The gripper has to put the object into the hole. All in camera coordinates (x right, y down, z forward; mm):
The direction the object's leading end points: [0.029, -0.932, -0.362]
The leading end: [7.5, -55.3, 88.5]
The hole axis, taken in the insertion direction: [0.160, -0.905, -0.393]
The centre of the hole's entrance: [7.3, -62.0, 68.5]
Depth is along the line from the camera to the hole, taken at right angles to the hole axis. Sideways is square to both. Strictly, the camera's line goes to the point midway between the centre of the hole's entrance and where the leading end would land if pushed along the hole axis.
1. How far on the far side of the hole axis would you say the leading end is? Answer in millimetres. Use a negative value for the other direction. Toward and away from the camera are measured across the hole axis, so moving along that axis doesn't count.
16
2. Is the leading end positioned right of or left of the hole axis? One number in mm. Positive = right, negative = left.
2
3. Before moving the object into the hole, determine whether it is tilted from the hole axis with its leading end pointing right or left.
Left
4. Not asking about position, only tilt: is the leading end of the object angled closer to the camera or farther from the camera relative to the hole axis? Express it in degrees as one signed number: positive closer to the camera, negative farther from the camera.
-2
